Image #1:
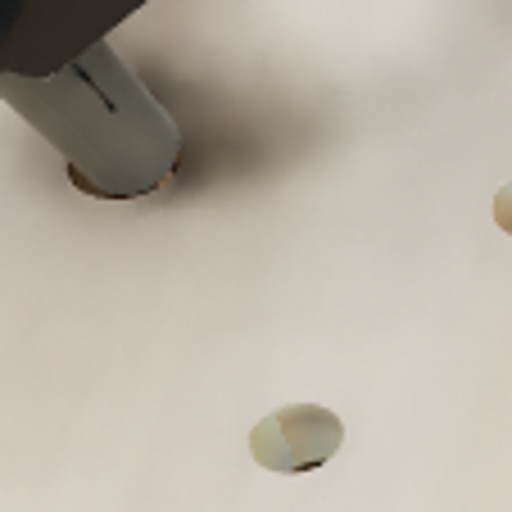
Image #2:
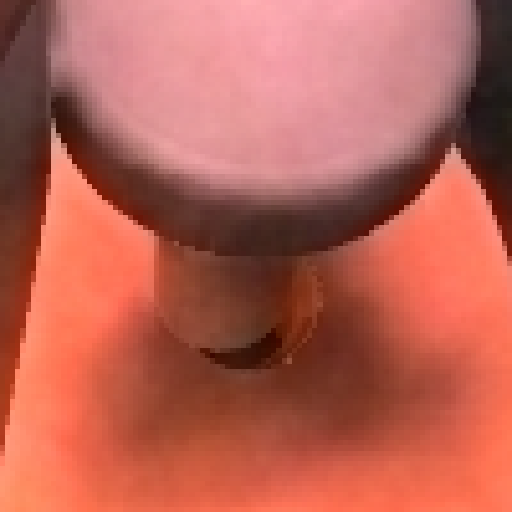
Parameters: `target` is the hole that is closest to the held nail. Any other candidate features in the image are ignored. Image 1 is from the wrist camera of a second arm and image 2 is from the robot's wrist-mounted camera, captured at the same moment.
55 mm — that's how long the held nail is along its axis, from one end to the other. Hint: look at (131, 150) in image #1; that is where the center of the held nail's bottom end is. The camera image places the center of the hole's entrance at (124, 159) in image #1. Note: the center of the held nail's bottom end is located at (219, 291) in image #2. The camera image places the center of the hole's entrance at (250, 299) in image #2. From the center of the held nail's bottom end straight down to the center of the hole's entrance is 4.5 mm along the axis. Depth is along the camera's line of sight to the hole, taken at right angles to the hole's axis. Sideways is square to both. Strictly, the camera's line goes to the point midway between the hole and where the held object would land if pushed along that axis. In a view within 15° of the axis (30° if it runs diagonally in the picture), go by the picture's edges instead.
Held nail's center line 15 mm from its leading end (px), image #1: (79, 95)
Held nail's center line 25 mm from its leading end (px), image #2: (237, 185)
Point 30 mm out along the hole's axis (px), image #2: (321, 273)
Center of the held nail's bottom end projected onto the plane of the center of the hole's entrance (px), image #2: (211, 294)
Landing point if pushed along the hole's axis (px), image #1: (142, 174)
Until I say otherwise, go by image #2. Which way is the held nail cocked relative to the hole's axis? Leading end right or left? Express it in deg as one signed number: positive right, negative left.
6.3
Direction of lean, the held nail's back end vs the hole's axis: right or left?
Left
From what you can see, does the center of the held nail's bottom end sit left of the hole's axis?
Yes
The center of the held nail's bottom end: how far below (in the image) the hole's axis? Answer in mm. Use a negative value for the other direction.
-0.5
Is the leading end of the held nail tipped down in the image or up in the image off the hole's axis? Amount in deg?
18.4° down
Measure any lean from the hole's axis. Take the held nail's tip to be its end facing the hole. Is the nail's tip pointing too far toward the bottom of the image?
Yes
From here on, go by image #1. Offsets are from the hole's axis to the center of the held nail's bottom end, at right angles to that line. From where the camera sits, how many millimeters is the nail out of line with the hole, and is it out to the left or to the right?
1.4 mm, to the right
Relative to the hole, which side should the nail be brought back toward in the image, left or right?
Left
